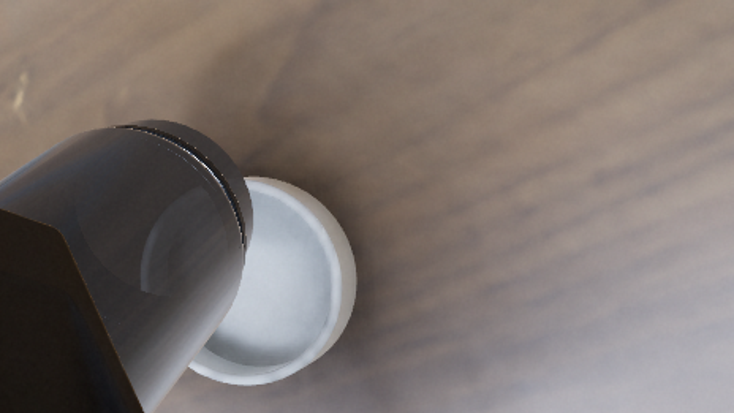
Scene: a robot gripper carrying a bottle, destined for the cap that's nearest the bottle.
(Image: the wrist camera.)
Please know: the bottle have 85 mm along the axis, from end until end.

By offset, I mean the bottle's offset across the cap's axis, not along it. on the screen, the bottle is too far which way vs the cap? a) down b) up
b

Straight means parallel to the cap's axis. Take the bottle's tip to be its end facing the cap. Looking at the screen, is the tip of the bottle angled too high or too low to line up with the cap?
Too high

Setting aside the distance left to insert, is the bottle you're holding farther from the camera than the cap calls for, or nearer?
Farther
